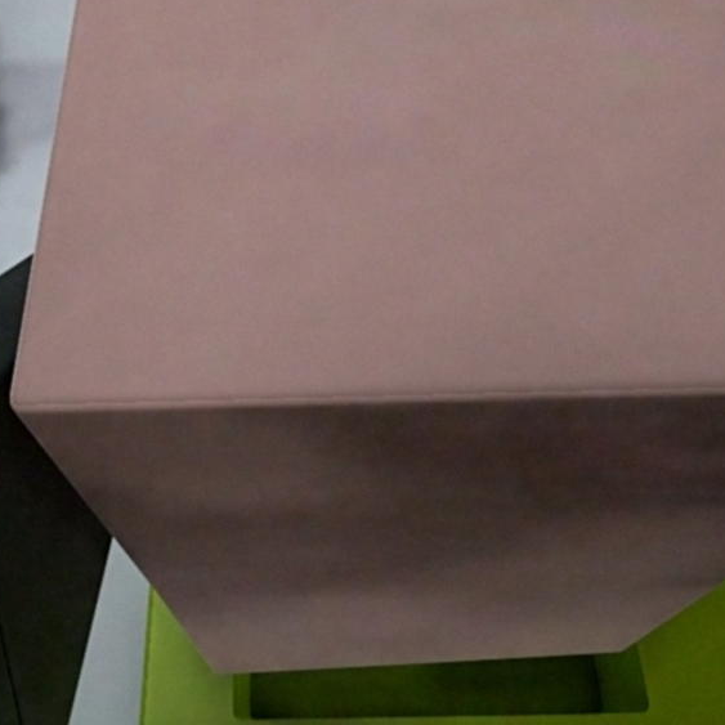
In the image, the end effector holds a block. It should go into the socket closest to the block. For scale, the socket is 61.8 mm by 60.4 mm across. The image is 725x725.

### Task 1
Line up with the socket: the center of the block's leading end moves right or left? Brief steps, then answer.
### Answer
Lower end at [394, 455], socket at [419, 493]
Gap along the axis ≈ 4.9 mm
Pushed straight in, it lands at [393, 462]
Its miss has a component of 24.8 px left
Scale that way ≈ 5.94 px/mm
Offset = 24.8 / 5.94 = 4.2 mm
=> right
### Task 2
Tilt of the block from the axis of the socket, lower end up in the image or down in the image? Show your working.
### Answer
Lower end at [394, 455]
50 mm back along its center line: [409, 322]
If it were straight, that would be at [412, 354]
The difference has a component of 32.4 px up in the image
At about 8.09 px/mm, that's 32.4 / 8.09 = 4.0 mm
Its top leans asin(4.0 / 50) = 5° that way, so its lower end points down in the image
=> down
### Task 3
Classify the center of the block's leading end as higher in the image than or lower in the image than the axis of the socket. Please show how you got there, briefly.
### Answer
Lower end at [394, 455], socket at [419, 493]
Gap along the axis ≈ 4.9 mm
Pushed straight in, it lands at [393, 462]
Its miss has a component of 31.9 px up in the image
Scale that way ≈ 6.41 px/mm
Offset = 31.9 / 6.41 = 5.0 mm
=> higher
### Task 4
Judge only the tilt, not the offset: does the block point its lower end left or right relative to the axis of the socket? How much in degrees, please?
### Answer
0°
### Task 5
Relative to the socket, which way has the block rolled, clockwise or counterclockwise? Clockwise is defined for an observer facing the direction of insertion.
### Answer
counterclockwise
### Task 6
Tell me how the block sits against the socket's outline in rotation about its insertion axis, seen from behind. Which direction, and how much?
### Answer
Counterclockwise, 2 degrees
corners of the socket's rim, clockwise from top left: [240, 323], [569, 312], [650, 712], [229, 724]
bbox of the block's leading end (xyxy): [209, 283, 624, 678]
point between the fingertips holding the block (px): [388, 222]
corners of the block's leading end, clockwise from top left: [217, 302], [536, 283], [624, 652], [209, 678]
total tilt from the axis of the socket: 5°
